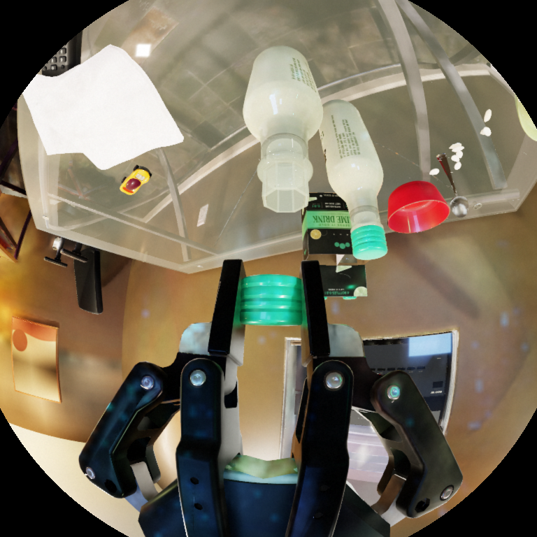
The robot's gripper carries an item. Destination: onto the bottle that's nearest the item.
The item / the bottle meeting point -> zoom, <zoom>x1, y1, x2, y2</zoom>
<zoom>210, 150, 420, 360</zoom>
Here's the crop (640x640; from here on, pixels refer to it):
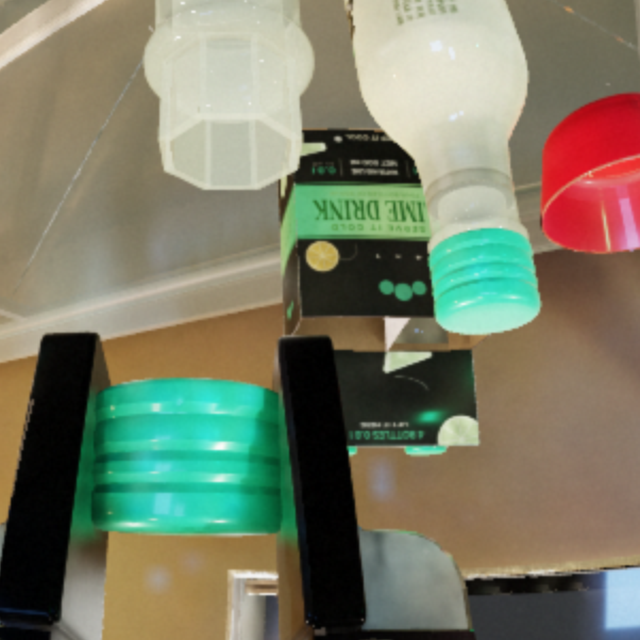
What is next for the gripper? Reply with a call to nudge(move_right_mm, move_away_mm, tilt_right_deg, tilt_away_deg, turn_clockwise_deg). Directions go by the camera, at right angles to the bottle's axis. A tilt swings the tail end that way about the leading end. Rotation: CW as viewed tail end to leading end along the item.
nudge(5.2, -9.3, 0, 0, 0)
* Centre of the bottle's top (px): [230, 154]
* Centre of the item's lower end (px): [190, 398]
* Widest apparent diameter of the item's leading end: 193 px
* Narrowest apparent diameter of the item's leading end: 41 px
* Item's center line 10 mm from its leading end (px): [188, 474]
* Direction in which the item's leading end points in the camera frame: [0.02, -0.96, 0.26]
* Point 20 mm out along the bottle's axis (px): [232, 289]
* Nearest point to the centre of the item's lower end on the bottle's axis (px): [232, 383]
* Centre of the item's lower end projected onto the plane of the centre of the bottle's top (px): [194, 188]
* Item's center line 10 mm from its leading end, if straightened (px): [188, 474]
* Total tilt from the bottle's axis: 0°
